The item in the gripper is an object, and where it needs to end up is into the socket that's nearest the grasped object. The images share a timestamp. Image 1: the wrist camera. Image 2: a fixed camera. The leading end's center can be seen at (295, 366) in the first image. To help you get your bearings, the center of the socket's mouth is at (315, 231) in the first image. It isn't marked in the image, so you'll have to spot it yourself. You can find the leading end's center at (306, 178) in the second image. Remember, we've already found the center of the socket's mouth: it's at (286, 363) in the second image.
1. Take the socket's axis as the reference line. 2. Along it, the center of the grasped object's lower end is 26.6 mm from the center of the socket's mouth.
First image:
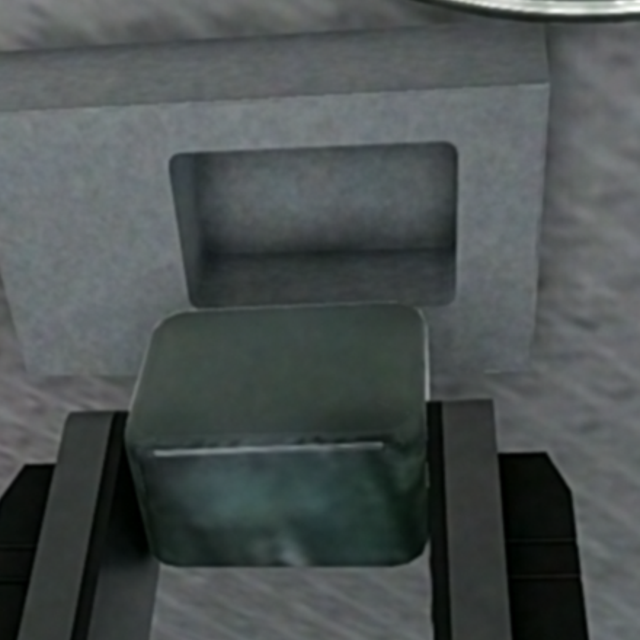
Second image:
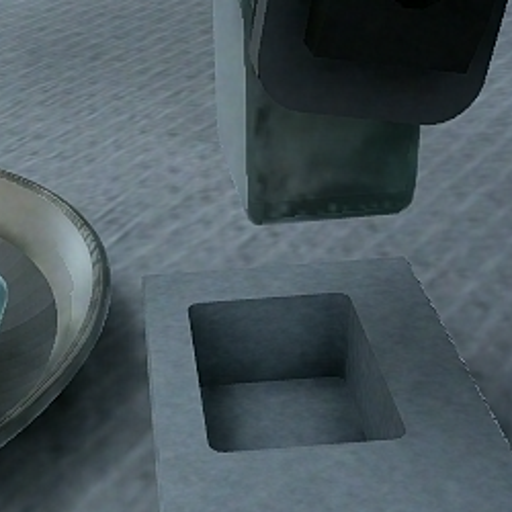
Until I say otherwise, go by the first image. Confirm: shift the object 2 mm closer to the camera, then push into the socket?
Yes. It's already straight, so go ahead.
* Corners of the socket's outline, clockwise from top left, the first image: (166, 153), (458, 140), (456, 306), (190, 311)
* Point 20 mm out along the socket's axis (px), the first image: (300, 318)
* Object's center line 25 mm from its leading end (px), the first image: (275, 510)
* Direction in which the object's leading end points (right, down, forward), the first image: [0.14, -0.67, 0.73]
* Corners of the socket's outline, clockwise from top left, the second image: (186, 303), (347, 291), (409, 438), (209, 453)
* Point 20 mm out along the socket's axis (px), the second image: (287, 228)
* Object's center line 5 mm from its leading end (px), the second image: (307, 138)
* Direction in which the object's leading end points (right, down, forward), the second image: [0.06, 0.84, 0.53]
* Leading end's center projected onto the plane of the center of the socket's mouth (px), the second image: (302, 363)
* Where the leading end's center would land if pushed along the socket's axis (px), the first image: (315, 246)
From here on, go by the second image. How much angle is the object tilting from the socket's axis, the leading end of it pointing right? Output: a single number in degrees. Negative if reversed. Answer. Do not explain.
0
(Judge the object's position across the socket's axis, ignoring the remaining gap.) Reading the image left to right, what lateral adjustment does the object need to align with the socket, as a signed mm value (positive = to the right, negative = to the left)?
-2 mm
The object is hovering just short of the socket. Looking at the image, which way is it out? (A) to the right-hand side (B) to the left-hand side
A
